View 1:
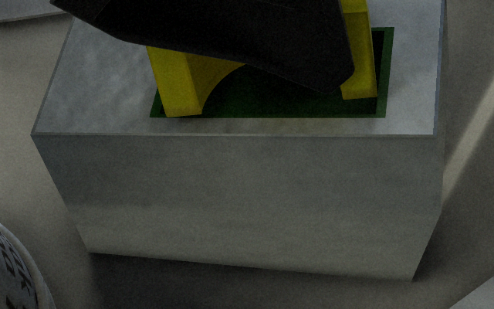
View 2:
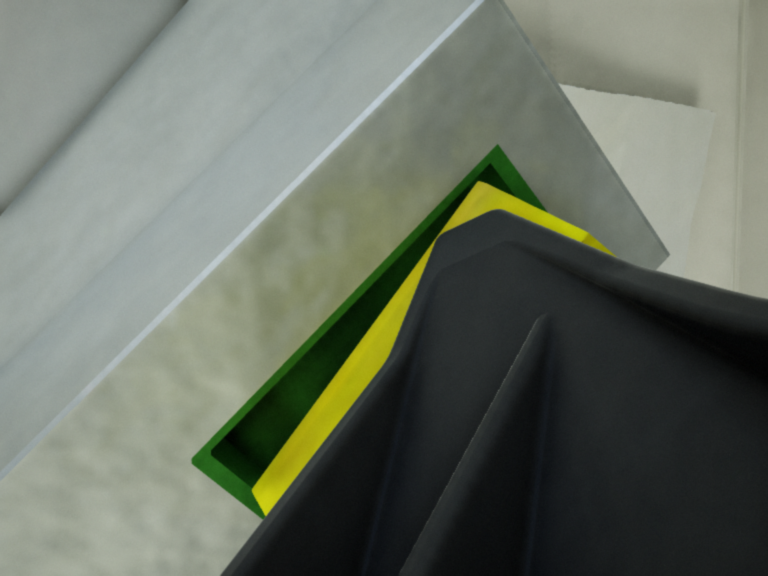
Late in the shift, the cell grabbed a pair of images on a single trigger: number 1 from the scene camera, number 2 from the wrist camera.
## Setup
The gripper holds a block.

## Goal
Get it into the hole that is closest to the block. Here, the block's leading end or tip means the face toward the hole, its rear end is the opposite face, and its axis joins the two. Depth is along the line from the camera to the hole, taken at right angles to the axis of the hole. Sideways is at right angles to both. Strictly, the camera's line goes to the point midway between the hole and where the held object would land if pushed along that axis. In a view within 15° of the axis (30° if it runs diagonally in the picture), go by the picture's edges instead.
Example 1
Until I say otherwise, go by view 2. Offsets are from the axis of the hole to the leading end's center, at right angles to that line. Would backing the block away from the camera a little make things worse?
Yes
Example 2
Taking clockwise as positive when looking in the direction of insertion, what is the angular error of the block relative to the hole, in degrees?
-8.5°
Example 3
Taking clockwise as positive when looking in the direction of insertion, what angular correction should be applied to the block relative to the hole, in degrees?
8.5°
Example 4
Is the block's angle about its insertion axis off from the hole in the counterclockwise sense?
Yes.
